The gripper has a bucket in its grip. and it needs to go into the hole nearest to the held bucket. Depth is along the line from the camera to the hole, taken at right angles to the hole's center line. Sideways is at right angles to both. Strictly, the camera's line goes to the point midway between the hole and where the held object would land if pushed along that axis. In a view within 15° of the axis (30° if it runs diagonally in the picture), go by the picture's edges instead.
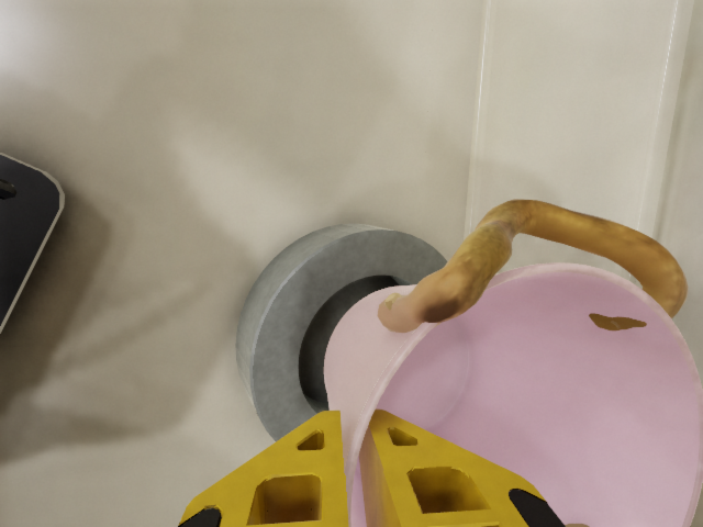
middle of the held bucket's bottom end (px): (399, 363)
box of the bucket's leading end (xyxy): [323, 285, 468, 439]
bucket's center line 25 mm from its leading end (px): (424, 382)
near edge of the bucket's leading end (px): (340, 318)
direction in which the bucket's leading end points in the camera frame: [-0.27, -0.06, 0.96]
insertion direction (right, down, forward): [-0.46, -0.19, 0.87]
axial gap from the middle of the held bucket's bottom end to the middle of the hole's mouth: 20.0 mm
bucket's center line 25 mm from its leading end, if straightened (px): (435, 388)
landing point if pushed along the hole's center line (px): (377, 346)
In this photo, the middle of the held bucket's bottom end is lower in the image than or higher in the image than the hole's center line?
higher
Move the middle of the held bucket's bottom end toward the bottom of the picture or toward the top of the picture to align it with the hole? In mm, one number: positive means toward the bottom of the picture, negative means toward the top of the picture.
3.2
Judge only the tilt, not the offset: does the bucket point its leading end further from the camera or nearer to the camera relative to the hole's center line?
further
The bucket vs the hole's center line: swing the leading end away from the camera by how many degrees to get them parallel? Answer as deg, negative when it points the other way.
-14
